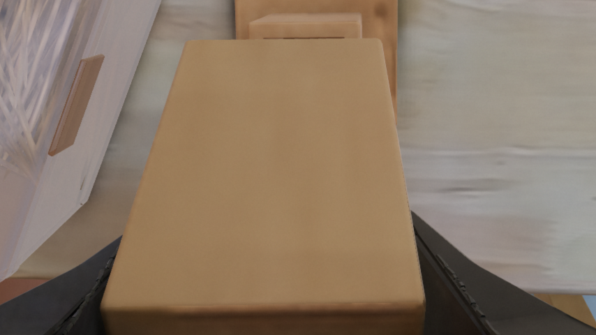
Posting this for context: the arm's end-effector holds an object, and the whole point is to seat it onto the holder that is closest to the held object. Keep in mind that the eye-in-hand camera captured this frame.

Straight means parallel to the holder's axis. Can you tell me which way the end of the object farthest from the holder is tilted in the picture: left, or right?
Right
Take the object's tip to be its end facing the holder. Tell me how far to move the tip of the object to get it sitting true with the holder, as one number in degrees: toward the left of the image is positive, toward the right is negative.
-4°
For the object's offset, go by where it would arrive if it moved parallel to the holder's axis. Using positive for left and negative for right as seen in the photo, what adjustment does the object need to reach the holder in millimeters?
-1 mm
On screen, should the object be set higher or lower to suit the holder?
higher
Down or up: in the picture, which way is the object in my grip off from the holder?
down
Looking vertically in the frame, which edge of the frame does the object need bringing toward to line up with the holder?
The top edge
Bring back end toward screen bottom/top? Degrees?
Toward screen top, 21°
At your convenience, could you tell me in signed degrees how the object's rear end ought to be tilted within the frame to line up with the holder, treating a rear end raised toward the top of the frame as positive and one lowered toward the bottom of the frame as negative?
+21°
